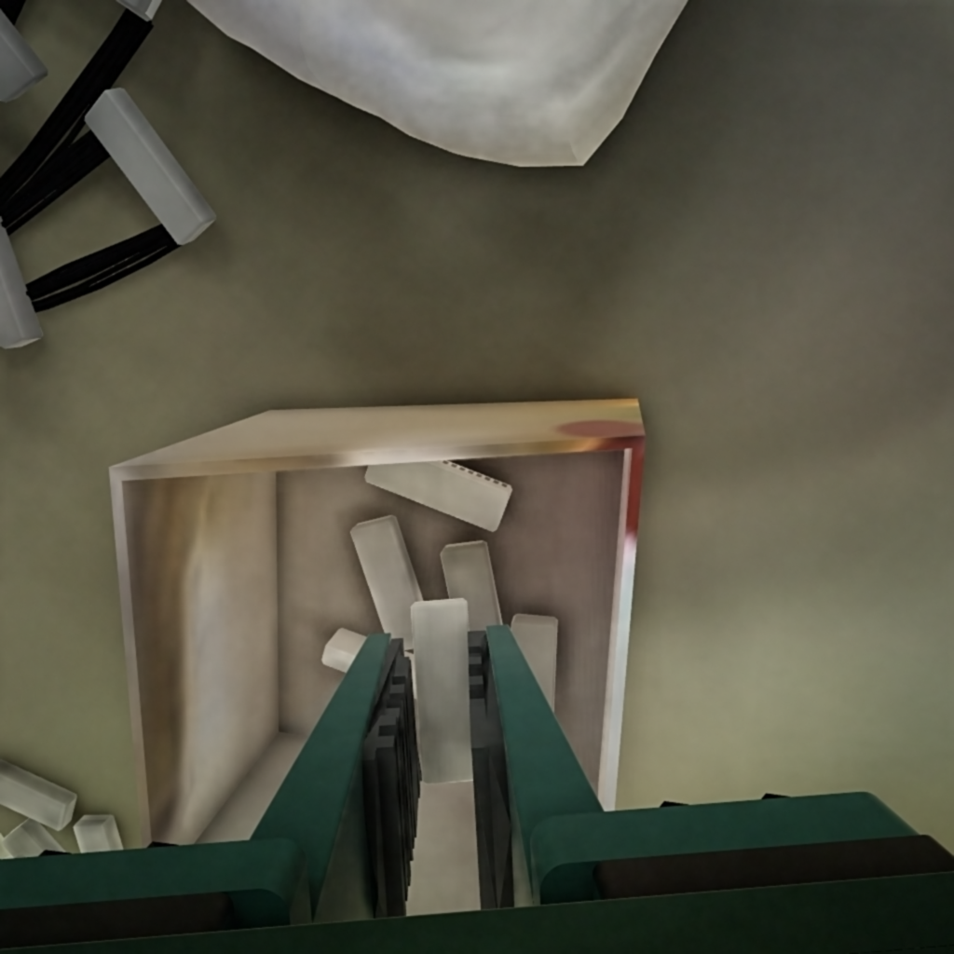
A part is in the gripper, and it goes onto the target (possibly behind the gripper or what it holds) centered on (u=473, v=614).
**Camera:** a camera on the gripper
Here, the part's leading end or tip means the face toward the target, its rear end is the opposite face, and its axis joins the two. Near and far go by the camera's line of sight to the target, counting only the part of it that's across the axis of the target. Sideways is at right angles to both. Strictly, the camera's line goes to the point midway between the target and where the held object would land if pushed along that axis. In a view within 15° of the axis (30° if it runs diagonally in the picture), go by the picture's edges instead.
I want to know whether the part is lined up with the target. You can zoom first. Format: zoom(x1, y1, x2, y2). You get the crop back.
zoom(230, 460, 620, 850)
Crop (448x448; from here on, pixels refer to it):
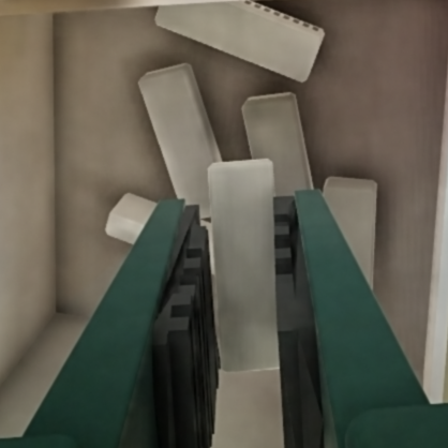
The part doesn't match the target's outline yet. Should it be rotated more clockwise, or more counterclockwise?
It should be rotated more counterclockwise.
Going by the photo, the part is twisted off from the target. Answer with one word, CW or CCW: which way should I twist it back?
CCW
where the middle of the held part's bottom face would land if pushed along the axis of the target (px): (284, 173)
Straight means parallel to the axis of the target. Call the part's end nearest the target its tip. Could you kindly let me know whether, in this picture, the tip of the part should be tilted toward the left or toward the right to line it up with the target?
The tip should be tilted toward the right.
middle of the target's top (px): (280, 177)
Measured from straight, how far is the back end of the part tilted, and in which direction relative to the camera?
24°, toward the camera
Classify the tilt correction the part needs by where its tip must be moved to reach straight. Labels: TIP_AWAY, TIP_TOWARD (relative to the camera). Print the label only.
TIP_TOWARD
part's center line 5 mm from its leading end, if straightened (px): (241, 276)
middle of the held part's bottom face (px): (248, 259)
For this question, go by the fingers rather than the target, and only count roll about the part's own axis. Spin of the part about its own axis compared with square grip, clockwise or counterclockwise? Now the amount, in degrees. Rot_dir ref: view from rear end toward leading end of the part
1 deg counterclockwise
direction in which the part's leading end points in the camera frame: [-0.01, 0.12, 0.99]
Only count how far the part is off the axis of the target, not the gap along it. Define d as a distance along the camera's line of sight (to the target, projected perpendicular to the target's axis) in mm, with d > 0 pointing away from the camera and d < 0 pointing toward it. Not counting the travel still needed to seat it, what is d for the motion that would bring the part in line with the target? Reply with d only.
1.2
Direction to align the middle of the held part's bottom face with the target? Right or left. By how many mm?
0.5 mm left
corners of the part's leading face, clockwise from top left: (209, 163), (272, 158), (287, 359), (223, 364)
